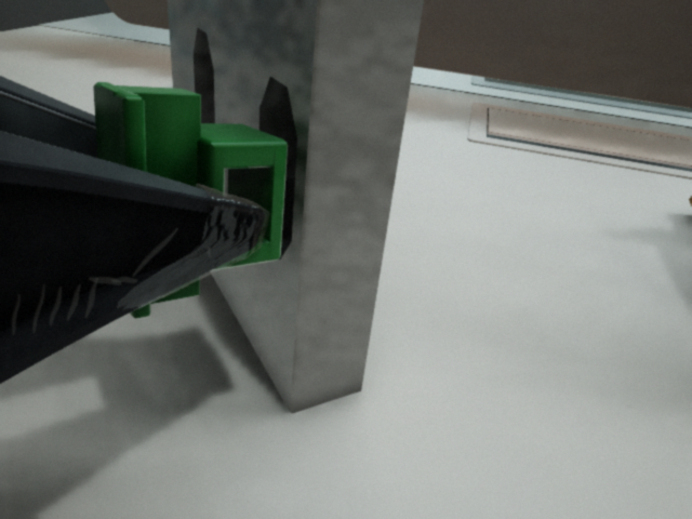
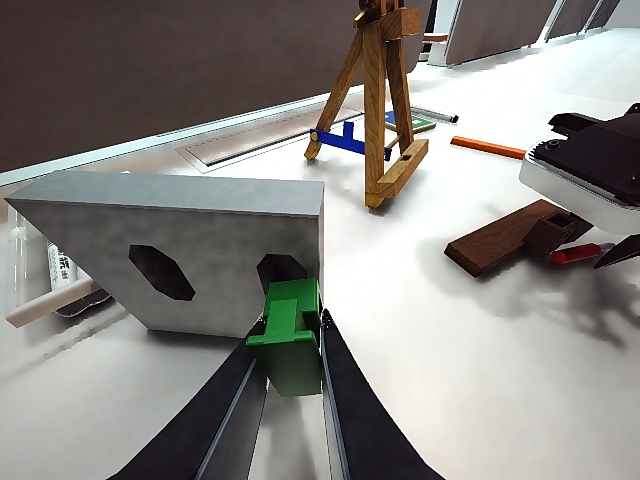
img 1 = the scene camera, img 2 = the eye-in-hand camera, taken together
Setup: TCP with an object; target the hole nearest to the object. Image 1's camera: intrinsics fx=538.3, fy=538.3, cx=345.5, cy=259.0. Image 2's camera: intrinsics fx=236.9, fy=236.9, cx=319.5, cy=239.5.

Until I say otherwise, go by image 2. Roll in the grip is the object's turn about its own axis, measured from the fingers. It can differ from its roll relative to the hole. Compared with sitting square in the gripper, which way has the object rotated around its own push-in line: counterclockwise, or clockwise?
It has rotated counterclockwise, by 8 degrees.
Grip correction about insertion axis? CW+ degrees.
+8°
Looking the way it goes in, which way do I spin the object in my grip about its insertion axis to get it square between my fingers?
Clockwise
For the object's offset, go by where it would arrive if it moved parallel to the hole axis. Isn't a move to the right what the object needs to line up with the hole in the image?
No
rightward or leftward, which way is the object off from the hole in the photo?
rightward
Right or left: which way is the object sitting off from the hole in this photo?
right
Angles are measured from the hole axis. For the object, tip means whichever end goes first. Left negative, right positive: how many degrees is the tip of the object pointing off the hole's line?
-5°
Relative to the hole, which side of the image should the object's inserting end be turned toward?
Right
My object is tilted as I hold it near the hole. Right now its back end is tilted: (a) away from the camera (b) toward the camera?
b
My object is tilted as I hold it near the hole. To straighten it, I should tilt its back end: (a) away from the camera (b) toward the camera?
a
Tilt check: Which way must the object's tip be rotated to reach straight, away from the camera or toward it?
The tip must be rotated 7° toward the camera.
